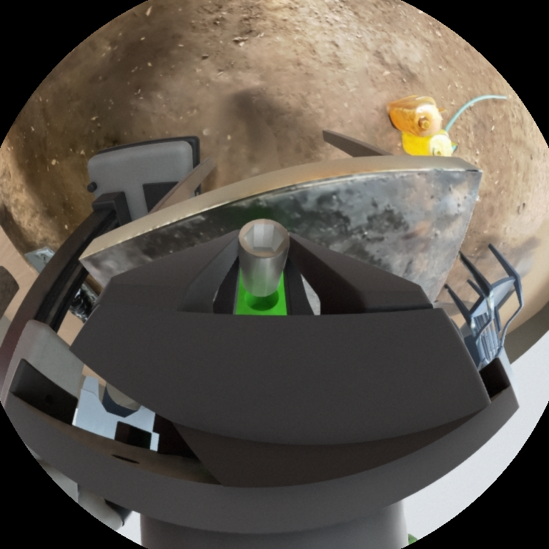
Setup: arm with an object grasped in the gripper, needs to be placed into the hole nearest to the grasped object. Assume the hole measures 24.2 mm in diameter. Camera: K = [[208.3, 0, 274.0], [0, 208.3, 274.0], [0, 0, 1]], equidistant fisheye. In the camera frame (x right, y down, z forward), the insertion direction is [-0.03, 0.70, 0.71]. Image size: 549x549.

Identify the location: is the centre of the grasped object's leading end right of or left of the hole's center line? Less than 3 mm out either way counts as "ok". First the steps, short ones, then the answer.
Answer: Leading end at (260, 280), hole at (261, 296)
Gap along the axis ≈ 25.3 mm
Pushed straight in, it lands at (261, 305)
Its miss has a component of 0.4 px left
Scale that way ≈ 1.47 px/mm
Offset = 0.4 / 1.47 = 0.3 mm
=> ok
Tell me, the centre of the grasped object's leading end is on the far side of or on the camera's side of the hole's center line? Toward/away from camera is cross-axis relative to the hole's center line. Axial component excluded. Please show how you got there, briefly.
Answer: Leading end at (260, 280), hole at (261, 296)
Gap along the axis ≈ 25.3 mm
Pushed straight in, it lands at (261, 305)
Its miss has a component of 9.4 px towards the camera
Scale that way ≈ 1.17 px/mm
Offset = 9.4 / 1.17 = 8.0 mm
=> camera's side
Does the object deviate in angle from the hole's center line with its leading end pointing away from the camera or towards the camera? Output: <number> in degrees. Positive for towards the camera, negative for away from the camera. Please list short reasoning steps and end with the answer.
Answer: Leading end at (260, 280)
30 mm back along its center line: (263, 247)
If it were straight, that would be at (259, 237)
The difference has a component of 9.0 px towards the camera
At about 1.27 px/mm, that's 9.0 / 1.27 = 7.1 mm
Its back end leans asin(7.1 / 30) = 14° that way, so its leading end points away from the camera
=> -14
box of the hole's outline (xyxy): [244, 283, 279, 310]
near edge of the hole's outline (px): (262, 310)
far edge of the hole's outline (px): (261, 283)
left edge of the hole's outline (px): (244, 296)
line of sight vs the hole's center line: 38°
